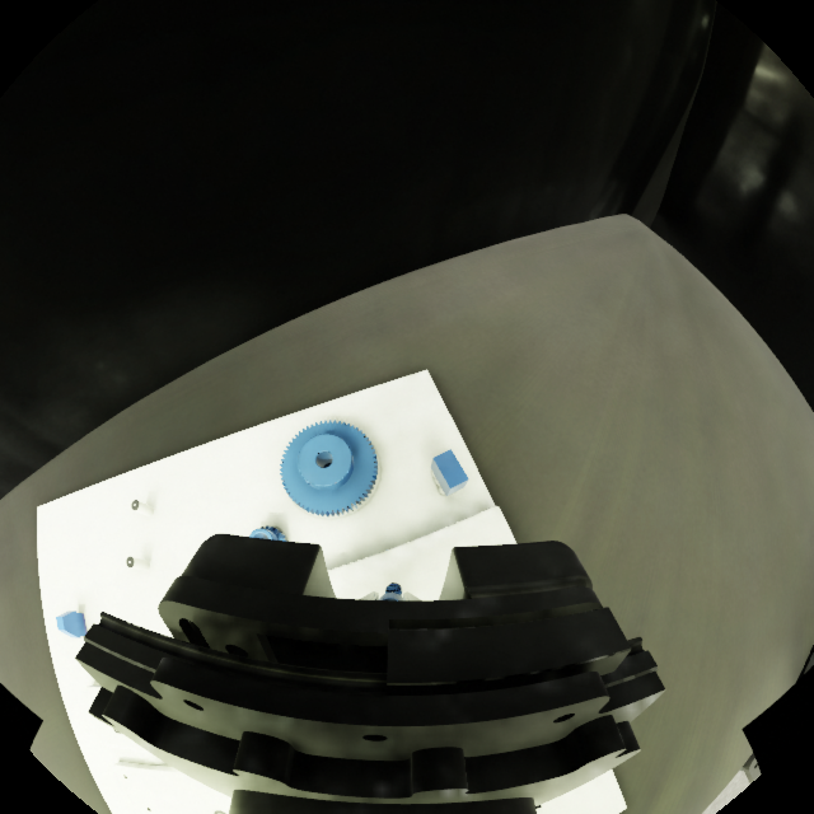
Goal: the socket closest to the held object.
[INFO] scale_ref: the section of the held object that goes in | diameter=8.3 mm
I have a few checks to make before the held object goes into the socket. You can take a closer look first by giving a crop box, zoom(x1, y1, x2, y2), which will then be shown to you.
zoom(330, 510, 460, 640)
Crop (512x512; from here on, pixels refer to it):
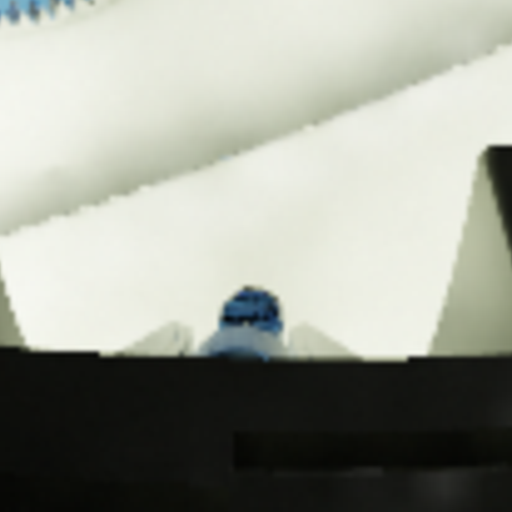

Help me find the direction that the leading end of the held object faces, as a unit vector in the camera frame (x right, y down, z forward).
[0.01, 0.18, 0.98]

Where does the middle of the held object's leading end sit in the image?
(251, 317)

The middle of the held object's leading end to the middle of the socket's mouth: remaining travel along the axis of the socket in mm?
Unclear when looking along the axis: roughly 0 to 21 mm. A look from the side would settle it.

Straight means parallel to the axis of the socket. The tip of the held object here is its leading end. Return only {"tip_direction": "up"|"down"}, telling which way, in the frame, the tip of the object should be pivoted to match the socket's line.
{"tip_direction": "down"}

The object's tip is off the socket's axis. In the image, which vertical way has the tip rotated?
Up

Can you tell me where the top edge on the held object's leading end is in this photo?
(251, 288)

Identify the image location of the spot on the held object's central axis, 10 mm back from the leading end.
(247, 343)

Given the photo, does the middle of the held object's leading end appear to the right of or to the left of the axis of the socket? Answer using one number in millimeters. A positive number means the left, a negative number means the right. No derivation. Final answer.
0

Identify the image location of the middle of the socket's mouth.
(252, 317)

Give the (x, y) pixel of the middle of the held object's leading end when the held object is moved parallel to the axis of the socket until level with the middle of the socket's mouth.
(252, 316)
